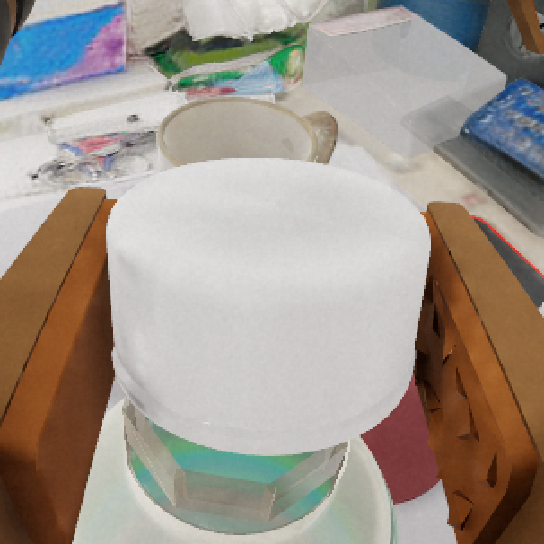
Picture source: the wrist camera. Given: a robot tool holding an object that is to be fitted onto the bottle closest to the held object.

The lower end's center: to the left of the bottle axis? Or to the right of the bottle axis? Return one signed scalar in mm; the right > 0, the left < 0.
1.7
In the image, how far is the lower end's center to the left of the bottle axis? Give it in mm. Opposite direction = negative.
-1.7
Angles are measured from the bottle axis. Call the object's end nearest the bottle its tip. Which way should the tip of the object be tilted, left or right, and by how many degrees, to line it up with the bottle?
Left, 5 degrees
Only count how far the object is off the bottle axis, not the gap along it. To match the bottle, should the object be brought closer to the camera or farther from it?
Closer
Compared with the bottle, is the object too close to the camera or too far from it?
Too far
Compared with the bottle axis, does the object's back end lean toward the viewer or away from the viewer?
away
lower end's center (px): [263, 349]
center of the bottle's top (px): [240, 389]
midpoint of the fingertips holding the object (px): [265, 250]
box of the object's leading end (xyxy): [113, 275, 410, 458]
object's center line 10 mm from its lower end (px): [267, 264]
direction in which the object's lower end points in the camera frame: [-0.04, 0.91, 0.42]
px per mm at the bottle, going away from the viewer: 7.8
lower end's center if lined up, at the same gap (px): [243, 366]
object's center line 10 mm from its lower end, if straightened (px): [274, 283]
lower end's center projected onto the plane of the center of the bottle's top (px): [259, 373]
